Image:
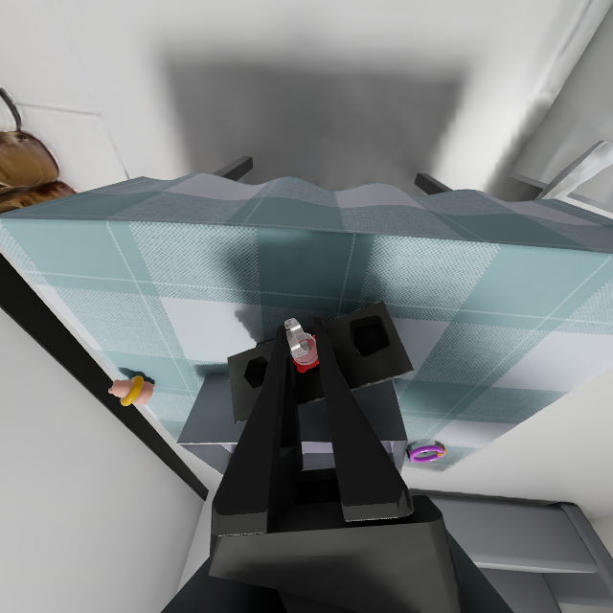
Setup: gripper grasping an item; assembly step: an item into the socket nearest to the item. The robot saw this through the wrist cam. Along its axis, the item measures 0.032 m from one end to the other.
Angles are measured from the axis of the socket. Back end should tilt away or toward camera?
toward
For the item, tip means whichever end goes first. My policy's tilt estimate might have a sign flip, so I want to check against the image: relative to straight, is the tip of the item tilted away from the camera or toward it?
The tip is tilted toward the camera.
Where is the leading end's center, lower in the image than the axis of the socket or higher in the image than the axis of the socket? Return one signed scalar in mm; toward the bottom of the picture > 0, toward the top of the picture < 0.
-0.1
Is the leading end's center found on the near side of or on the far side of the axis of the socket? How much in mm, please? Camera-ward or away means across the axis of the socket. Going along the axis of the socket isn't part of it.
0.2 mm to the near side
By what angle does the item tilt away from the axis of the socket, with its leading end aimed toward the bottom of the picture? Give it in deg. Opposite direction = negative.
14
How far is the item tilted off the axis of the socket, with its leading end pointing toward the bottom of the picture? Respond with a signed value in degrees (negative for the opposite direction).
14
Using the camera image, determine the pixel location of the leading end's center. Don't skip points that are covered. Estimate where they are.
(308, 353)
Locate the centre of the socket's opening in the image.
(309, 354)
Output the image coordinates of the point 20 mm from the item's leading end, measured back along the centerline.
(297, 338)
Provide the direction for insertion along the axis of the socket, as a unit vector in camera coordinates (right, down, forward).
[0.33, 0.32, 0.89]
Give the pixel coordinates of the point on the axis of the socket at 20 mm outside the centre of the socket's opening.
(298, 349)
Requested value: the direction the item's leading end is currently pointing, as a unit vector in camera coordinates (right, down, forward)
[0.31, 0.55, 0.78]
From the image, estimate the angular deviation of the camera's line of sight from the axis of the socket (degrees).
20
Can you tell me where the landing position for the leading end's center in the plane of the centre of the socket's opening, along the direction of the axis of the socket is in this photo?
(310, 354)
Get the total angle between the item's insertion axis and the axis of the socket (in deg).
15
